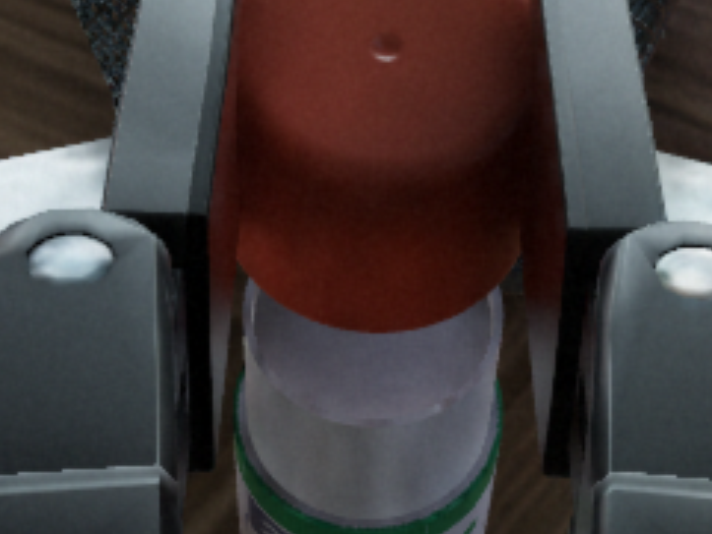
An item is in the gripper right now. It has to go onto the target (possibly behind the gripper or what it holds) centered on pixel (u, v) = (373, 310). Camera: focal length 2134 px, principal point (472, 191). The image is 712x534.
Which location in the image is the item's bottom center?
(376, 198)
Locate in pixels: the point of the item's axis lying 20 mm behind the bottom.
(385, 58)
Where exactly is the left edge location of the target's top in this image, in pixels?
(241, 303)
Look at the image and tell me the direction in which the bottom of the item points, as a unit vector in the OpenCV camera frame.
[-0.07, 0.54, 0.84]
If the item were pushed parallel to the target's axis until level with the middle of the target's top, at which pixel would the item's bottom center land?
(371, 284)
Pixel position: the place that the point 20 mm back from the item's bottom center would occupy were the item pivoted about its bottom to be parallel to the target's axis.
(383, 57)
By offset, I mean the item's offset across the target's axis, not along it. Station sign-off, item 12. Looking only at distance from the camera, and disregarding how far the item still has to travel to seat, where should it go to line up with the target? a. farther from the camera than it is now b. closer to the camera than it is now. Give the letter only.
b
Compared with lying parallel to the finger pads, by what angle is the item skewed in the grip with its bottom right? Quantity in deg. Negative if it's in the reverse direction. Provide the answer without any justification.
-1
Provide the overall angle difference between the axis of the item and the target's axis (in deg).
1 deg
